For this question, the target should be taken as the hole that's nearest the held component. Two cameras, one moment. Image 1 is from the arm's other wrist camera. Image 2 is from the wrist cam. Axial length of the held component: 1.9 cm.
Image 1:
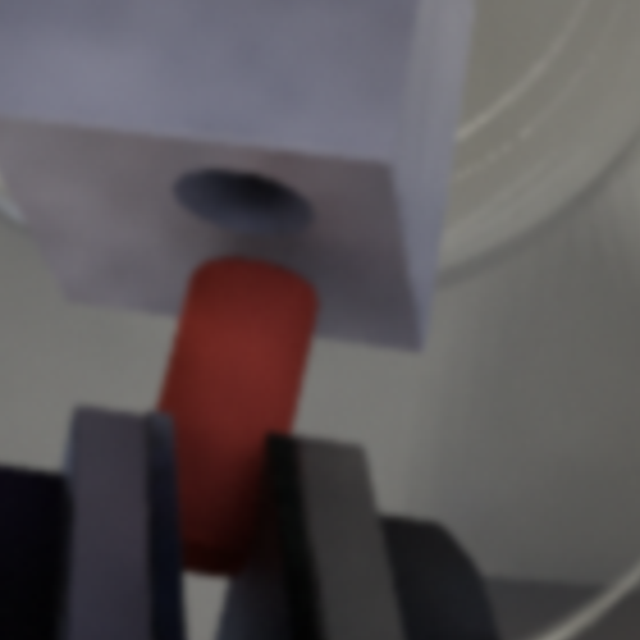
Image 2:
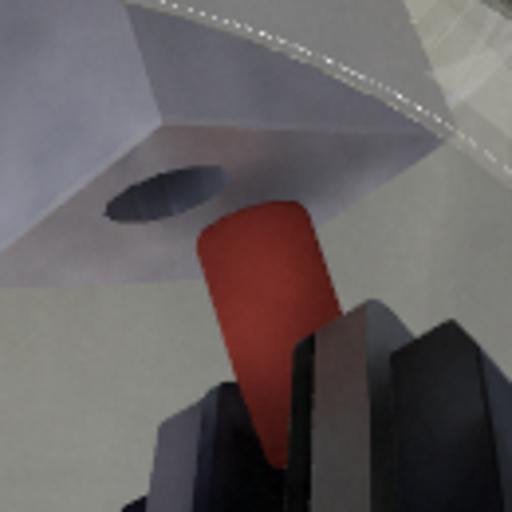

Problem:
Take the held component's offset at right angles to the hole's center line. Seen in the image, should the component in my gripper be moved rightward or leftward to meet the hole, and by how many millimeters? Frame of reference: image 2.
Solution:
Leftward, 5.4 mm

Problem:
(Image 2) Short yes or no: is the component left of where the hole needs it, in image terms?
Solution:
No

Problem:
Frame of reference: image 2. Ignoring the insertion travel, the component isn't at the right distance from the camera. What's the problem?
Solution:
It's too far from the camera.
